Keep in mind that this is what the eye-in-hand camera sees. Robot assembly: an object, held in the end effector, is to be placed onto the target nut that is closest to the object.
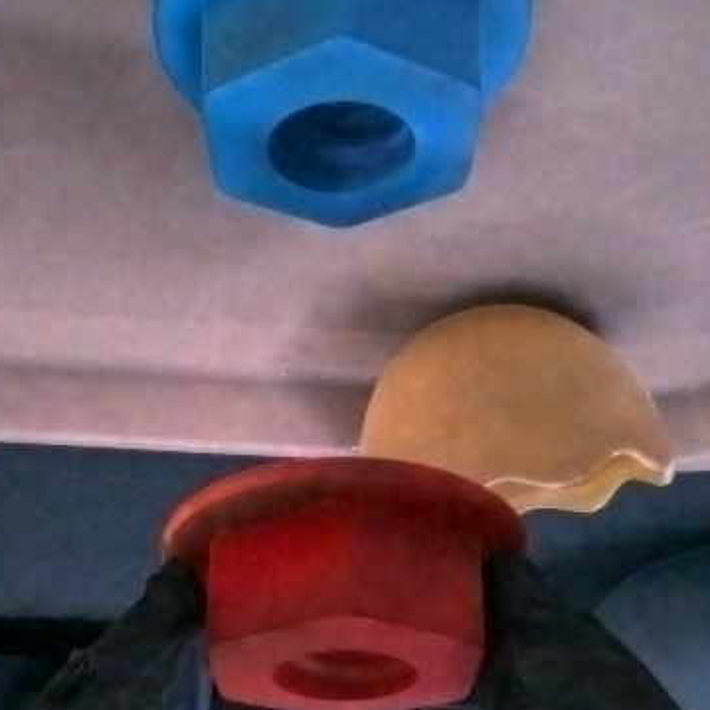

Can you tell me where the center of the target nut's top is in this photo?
(341,150)

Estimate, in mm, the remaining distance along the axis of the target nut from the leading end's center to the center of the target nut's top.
32 mm

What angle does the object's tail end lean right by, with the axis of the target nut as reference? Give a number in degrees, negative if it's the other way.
0.2

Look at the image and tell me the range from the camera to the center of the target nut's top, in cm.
10.4 cm

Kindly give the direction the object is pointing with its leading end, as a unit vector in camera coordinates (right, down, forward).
[0.02, -0.90, 0.44]

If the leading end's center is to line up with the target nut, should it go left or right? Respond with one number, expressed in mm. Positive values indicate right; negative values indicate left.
0

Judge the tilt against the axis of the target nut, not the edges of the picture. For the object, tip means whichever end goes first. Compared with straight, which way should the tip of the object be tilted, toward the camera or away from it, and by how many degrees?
Toward the camera, 11.2°

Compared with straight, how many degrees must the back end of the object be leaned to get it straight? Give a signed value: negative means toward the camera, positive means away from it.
+11.2°

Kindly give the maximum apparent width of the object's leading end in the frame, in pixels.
365 px

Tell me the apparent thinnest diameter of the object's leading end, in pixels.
167 px

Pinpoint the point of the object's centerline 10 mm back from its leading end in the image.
(344,644)

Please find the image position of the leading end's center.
(343,546)

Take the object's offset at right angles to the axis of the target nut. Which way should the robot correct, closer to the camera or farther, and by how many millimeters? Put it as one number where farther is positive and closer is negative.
-15 mm

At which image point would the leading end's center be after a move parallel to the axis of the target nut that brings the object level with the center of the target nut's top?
(342,242)
